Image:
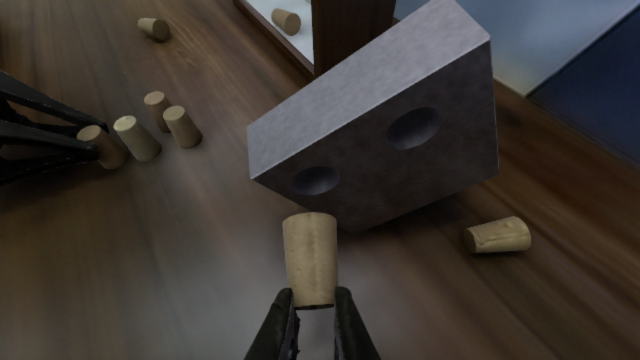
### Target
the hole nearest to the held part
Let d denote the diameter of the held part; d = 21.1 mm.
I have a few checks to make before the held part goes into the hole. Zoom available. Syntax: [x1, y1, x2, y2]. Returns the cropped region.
[200, 160, 400, 360]
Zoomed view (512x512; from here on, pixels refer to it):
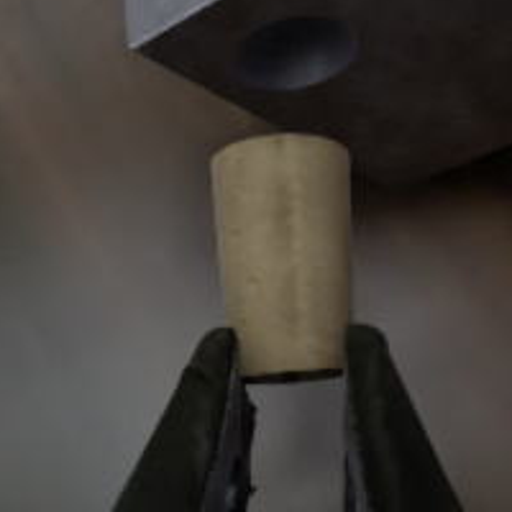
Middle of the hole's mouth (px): (294, 56)
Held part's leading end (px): (280, 160)
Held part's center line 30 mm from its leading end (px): (293, 374)
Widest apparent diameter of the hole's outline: 129 px
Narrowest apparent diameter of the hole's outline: 70 px
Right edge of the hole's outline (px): (358, 42)
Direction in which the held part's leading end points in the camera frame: [-0.08, -0.86, 0.50]
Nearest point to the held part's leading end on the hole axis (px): (318, 158)
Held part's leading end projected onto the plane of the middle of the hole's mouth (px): (260, 56)
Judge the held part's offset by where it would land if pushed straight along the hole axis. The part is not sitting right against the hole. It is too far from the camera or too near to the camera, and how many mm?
Too near to the camera, by 2.0 mm.
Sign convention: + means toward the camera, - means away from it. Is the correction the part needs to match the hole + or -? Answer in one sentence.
The correction is -.
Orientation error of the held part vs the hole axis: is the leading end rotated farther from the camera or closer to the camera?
Closer
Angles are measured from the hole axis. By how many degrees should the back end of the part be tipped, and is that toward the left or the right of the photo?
7°, toward the right.
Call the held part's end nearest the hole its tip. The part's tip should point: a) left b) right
a
